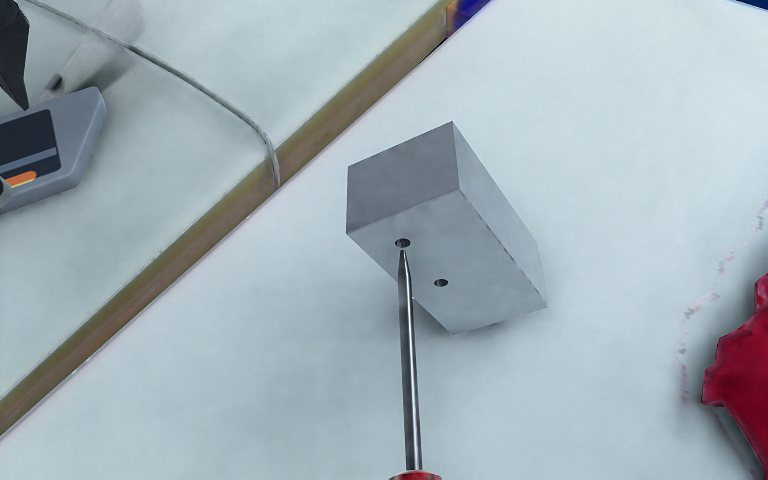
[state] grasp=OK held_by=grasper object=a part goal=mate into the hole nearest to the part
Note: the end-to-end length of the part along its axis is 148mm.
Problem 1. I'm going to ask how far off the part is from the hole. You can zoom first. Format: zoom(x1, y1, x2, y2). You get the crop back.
zoom(340, 200, 460, 320)
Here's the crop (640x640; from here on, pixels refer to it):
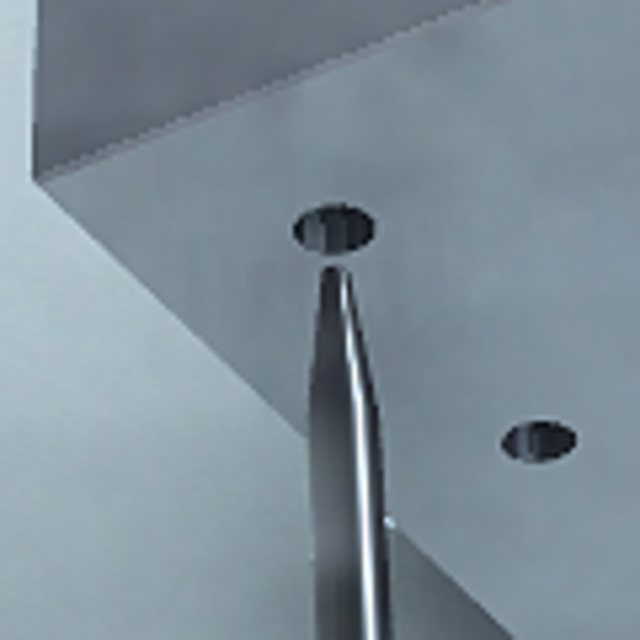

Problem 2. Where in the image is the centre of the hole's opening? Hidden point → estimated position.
[334, 229]

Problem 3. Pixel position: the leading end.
[335, 273]

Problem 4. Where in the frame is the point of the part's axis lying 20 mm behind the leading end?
[349, 546]

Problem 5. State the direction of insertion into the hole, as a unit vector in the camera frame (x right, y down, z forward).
[-0.01, -0.79, 0.61]

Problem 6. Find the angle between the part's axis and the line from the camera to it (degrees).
56.8°

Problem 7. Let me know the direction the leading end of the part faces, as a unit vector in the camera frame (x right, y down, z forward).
[-0.03, -0.83, 0.56]

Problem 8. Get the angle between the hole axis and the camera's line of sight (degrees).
52.8°

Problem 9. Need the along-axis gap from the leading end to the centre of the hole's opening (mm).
3.1 mm

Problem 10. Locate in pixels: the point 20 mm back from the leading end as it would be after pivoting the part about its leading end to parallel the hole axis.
[344, 536]

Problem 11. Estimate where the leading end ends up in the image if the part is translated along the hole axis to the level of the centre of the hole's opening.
[333, 235]

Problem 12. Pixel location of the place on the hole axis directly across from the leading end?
[336, 267]
